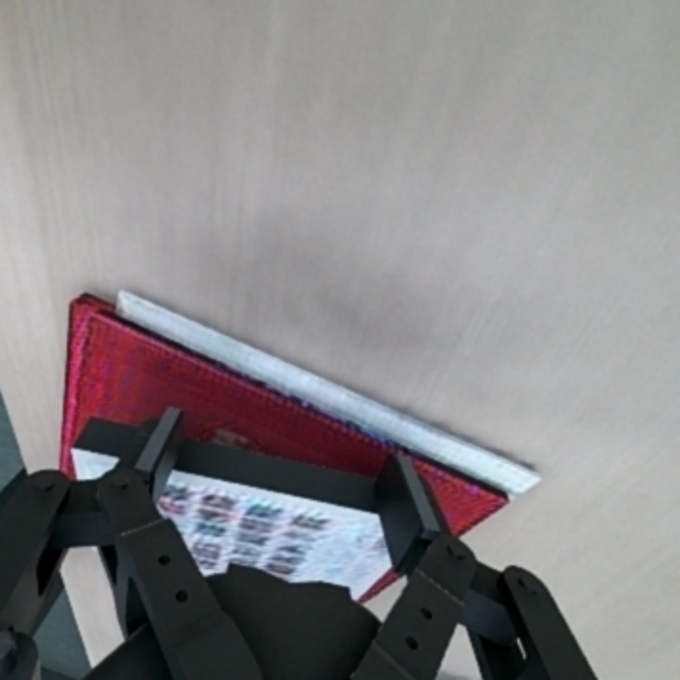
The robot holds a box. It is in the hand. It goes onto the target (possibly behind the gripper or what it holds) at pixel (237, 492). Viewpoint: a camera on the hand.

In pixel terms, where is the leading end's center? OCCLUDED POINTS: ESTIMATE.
x=240, y=509
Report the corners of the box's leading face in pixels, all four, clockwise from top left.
x=88, y=415, x=426, y=489, x=348, y=575, x=105, y=523
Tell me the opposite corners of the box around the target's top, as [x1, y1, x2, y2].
[56, 299, 513, 620]
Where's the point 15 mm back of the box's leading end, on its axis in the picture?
x=235, y=538
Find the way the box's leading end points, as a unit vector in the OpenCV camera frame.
[0.13, -0.65, 0.75]
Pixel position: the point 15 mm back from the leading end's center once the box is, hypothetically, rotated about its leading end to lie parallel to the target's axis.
x=232, y=535
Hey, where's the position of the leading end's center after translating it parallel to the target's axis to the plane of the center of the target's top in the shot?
x=250, y=477
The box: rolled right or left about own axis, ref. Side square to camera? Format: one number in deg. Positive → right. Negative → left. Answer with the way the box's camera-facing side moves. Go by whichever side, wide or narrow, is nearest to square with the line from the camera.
+4.2
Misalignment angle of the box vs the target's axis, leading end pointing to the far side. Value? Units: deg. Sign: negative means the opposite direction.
-5.5
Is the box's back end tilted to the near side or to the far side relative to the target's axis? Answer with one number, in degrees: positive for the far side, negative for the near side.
+5.5
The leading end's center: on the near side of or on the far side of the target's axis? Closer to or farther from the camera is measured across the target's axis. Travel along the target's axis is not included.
Near side
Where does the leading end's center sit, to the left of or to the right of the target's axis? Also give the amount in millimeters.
Right, 4 mm
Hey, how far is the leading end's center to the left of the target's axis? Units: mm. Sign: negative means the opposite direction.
-4
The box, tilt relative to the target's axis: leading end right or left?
Left
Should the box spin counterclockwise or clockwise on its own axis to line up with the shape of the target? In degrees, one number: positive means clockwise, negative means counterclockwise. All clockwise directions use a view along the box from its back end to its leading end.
+8.6
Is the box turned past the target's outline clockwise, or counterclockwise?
counterclockwise
